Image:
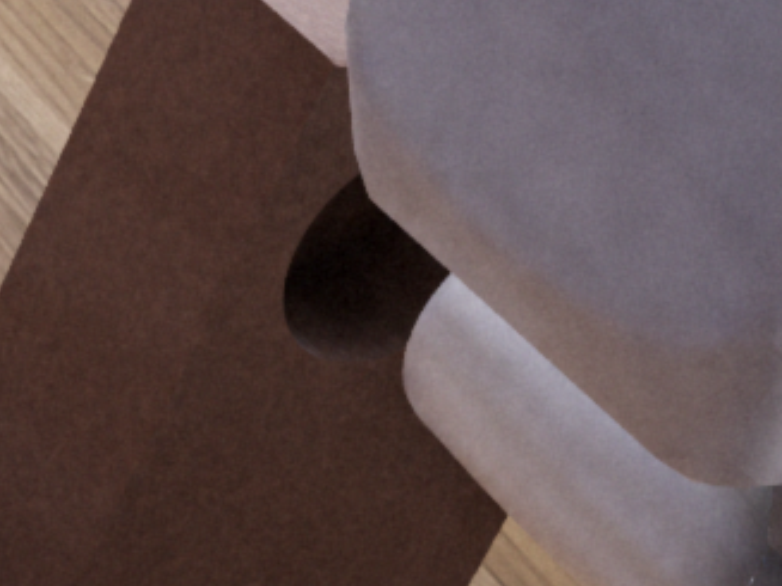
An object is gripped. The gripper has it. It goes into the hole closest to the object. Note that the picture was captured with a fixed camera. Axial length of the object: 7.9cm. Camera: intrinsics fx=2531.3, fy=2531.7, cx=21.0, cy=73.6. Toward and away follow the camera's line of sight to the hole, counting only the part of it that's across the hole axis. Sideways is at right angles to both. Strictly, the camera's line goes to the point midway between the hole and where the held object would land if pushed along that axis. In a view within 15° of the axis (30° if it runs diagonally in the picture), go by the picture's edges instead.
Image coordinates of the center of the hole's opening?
[401, 253]
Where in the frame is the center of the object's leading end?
[514, 319]
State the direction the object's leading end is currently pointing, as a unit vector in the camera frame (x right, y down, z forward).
[-0.49, -0.52, 0.70]
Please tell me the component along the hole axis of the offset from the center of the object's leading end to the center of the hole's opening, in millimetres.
17.7
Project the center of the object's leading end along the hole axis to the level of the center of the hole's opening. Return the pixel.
[414, 228]
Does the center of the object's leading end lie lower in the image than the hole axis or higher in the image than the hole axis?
Higher
